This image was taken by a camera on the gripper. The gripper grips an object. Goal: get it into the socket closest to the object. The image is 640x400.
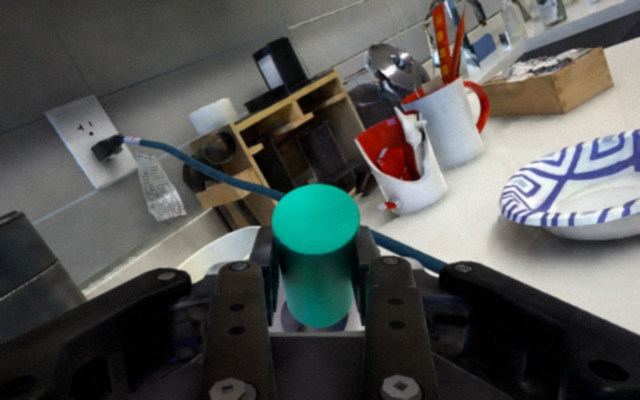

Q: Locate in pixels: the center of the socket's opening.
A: (314, 313)
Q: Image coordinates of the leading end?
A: (319, 296)
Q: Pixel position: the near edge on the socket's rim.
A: (325, 345)
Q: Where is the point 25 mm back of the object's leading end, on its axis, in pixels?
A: (317, 268)
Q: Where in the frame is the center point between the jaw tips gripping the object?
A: (316, 251)
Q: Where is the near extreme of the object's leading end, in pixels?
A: (331, 326)
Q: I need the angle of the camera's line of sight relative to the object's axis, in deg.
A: 26
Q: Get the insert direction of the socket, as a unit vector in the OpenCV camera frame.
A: [0.14, 0.59, 0.79]
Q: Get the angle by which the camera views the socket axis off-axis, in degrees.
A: 24
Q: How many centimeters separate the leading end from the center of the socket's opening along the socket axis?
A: 1.42 cm
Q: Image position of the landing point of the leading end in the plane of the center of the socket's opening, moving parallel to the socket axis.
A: (324, 308)
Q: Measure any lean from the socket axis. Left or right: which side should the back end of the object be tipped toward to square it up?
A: Left
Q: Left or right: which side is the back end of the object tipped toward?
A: Right
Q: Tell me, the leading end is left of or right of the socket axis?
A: right
